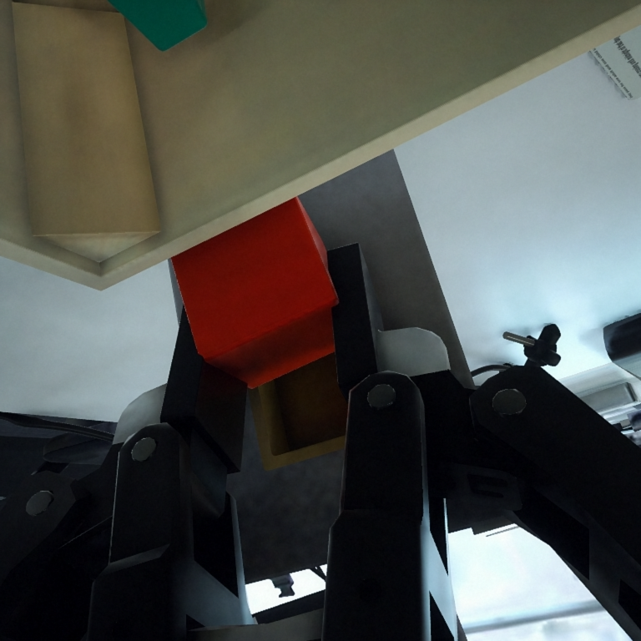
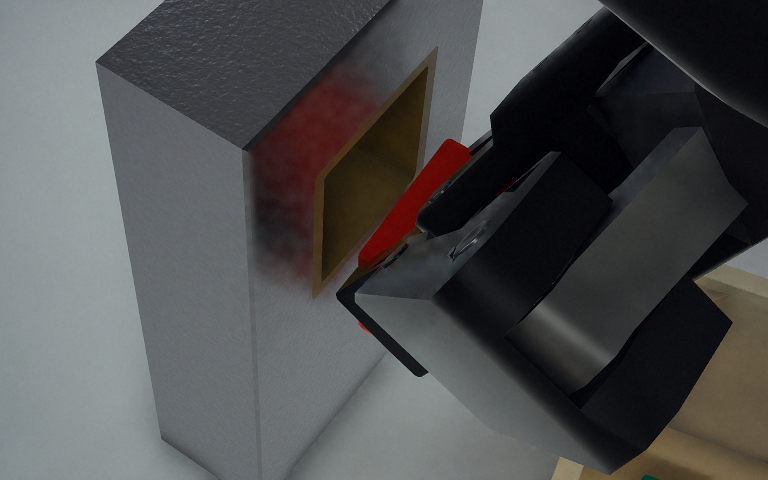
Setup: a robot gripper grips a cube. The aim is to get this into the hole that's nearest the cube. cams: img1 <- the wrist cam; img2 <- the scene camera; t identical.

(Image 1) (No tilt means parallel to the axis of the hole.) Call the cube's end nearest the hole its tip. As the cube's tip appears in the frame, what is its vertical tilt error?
Tip tilted down
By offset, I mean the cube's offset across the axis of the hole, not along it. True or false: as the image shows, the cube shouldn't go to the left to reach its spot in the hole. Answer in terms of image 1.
True
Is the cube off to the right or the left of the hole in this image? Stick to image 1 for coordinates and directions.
The left
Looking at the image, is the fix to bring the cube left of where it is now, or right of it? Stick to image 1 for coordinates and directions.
The fix is to bring it right.
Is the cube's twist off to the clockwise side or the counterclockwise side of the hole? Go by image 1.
counterclockwise
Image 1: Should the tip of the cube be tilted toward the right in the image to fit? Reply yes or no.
no
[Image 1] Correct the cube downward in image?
Yes
